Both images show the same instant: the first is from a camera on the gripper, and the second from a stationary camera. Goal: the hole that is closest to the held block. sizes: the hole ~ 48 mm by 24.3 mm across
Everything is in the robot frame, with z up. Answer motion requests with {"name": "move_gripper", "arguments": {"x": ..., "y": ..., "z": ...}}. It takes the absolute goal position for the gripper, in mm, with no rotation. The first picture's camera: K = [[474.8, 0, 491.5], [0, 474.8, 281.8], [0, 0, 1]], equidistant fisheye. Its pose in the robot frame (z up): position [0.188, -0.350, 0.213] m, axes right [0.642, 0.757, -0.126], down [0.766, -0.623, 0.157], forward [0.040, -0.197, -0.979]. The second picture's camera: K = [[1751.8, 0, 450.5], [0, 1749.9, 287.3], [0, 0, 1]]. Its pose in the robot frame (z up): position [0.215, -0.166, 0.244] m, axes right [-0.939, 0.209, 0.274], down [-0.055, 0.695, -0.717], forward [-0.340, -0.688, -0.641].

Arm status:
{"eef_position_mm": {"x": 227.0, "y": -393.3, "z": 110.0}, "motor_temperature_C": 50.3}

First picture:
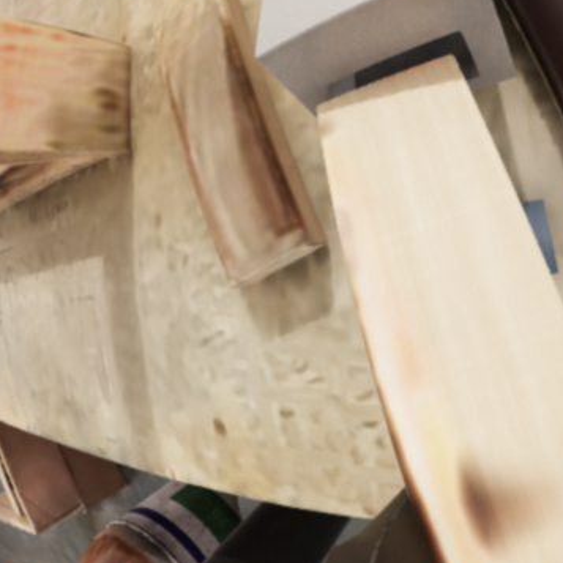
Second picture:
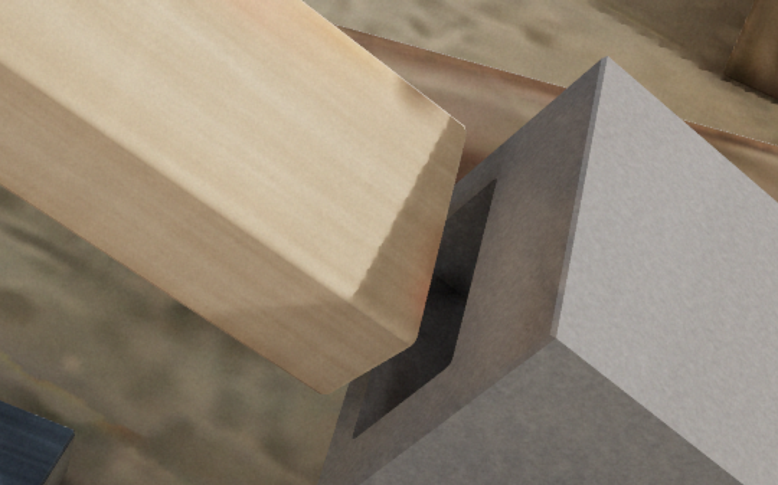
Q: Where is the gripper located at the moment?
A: {"x": 227.0, "y": -393.3, "z": 110.0}

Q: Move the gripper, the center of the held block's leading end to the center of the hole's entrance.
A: {"name": "move_gripper", "arguments": {"x": 223.3, "y": -385.7, "z": 108.0}}
